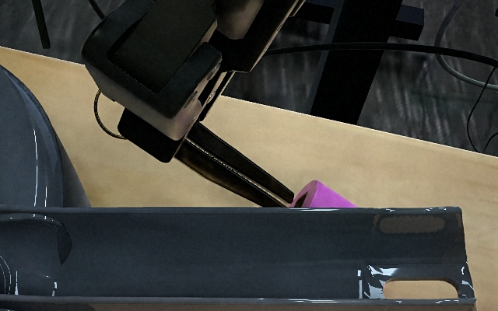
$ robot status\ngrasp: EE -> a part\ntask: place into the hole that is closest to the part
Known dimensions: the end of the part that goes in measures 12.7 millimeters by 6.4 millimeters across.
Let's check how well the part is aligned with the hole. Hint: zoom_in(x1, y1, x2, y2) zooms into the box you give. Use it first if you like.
zoom_in(170, 120, 320, 270)
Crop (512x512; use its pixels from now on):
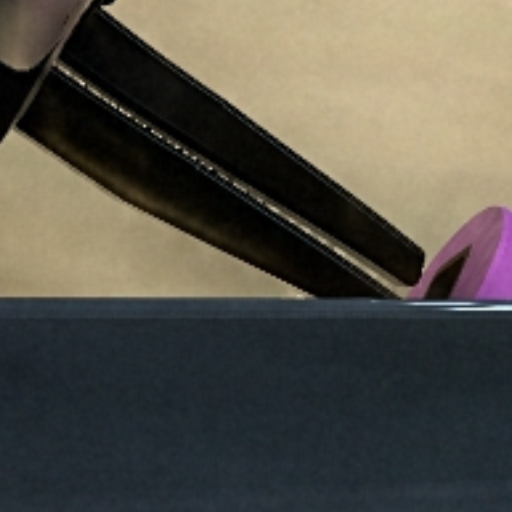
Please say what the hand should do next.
Turn the part 21.8° anticlockwise, as seen from its rear end. Move the part 2.3 mm toward the viewer. Then guide it straight in.
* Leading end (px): (408, 301)
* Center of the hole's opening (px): (427, 316)
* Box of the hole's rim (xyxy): [387, 257, 464, 377]
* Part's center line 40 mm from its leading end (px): (98, 93)
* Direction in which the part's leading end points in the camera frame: [0.82, 0.55, 0.16]
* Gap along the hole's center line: 2.1 mm
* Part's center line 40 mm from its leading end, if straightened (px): (94, 97)
